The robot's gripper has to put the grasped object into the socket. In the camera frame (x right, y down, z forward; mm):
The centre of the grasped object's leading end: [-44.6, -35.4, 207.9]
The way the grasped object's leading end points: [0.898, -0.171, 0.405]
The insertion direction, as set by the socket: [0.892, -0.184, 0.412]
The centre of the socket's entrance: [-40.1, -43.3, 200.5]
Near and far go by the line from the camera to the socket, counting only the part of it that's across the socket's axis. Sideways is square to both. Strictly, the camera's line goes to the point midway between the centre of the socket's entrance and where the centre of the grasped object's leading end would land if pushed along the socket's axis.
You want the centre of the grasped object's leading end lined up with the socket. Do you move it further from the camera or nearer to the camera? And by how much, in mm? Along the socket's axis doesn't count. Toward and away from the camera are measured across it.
Nearer, 7.5 mm

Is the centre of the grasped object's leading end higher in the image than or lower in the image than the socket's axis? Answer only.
Lower

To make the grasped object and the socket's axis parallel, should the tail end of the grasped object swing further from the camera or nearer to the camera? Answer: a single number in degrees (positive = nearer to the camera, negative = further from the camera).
1

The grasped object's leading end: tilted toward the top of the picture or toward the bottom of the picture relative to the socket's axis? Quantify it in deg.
Down, 1 deg
